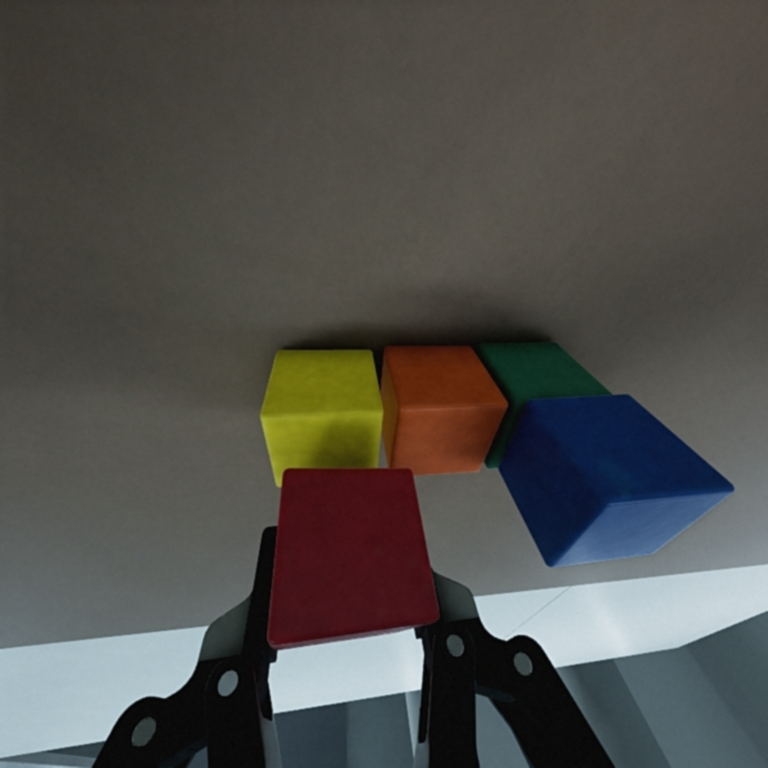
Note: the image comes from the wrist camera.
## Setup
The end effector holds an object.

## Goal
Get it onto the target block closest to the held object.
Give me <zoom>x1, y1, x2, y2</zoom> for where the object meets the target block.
<zoom>120, 350, 530, 760</zoom>
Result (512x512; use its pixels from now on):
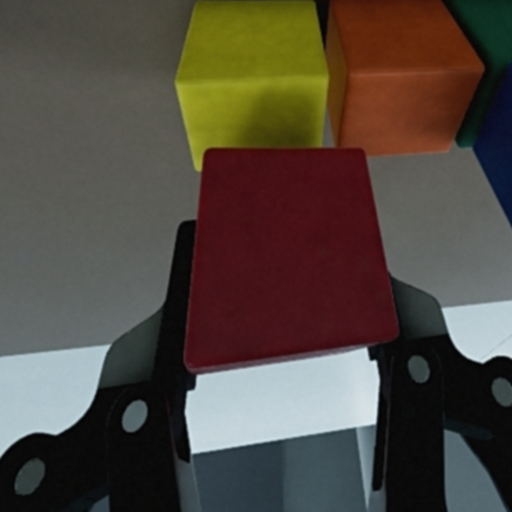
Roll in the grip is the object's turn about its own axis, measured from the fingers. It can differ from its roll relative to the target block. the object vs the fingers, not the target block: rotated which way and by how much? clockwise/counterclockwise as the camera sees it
clockwise, 10°
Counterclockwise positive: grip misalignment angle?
-10°
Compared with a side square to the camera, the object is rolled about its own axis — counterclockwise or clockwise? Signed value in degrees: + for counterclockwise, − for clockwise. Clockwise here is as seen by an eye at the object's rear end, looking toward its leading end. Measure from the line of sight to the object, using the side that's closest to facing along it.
-9
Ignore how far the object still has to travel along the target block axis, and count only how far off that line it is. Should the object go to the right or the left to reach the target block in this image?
The left
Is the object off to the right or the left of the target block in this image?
The right
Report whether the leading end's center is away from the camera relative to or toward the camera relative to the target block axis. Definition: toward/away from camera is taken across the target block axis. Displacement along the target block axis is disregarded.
away
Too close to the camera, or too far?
Too far.
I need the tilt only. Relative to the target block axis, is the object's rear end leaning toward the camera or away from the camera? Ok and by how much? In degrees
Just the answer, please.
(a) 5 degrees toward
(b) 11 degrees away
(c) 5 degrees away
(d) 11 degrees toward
b
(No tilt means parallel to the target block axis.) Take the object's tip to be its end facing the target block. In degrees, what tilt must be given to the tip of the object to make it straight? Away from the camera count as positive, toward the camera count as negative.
+11°
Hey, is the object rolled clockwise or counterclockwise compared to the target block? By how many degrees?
clockwise, 9 degrees
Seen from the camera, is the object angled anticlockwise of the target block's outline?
No
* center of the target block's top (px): [256, 129]
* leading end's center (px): [277, 177]
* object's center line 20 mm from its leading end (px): [279, 239]
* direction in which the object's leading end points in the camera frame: [-0.12, -0.76, 0.64]
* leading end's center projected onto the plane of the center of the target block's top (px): [276, 144]
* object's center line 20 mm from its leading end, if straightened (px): [278, 234]
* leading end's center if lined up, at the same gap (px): [256, 163]
